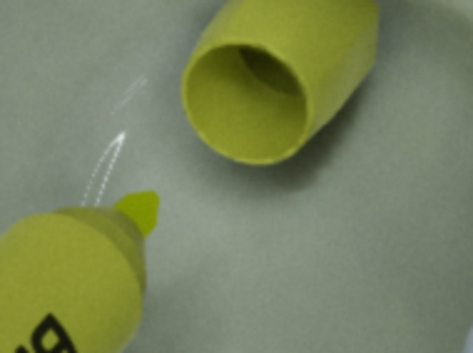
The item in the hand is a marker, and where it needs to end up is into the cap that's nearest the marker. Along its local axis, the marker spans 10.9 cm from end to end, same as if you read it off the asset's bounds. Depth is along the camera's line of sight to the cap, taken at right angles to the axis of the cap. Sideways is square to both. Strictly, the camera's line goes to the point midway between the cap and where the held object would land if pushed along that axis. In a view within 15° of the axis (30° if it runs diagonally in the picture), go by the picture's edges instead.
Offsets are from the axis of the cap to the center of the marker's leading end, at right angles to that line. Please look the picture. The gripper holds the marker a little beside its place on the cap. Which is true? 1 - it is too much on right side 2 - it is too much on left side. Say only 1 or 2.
2

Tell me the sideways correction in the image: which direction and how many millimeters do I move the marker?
Right, 2 mm

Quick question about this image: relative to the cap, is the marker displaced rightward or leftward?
It's displaced leftward.

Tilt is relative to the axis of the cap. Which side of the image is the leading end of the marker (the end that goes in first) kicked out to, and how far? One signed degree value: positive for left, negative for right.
-3°

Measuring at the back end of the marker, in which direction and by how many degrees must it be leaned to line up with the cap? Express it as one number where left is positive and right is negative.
-3°

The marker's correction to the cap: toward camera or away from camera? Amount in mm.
Toward camera, 3 mm.

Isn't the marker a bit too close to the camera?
No

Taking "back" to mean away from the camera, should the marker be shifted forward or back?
forward

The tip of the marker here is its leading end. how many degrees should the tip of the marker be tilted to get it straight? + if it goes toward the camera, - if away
-2°

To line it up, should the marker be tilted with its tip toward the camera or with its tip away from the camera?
Tilt it 2° with its tip away from the camera.

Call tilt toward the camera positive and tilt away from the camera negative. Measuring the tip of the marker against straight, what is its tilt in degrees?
+2°
